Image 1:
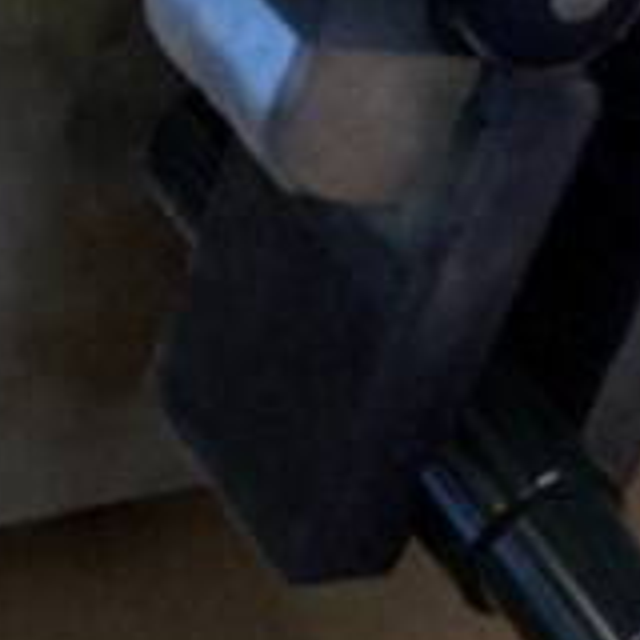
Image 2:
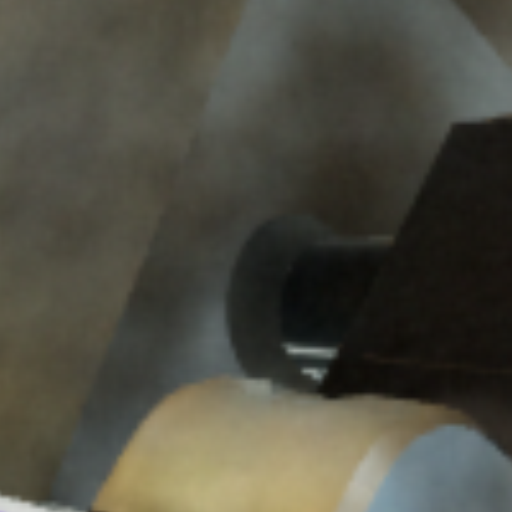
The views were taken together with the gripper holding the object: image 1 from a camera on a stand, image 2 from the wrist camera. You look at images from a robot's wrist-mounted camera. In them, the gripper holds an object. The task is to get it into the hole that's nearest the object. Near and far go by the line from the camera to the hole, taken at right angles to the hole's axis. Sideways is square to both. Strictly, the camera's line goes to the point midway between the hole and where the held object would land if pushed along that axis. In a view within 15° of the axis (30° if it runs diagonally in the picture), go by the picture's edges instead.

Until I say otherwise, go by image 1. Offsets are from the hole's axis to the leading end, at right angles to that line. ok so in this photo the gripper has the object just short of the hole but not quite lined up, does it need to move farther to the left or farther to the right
farther to the left
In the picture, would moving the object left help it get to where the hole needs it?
Yes
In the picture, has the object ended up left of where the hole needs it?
No
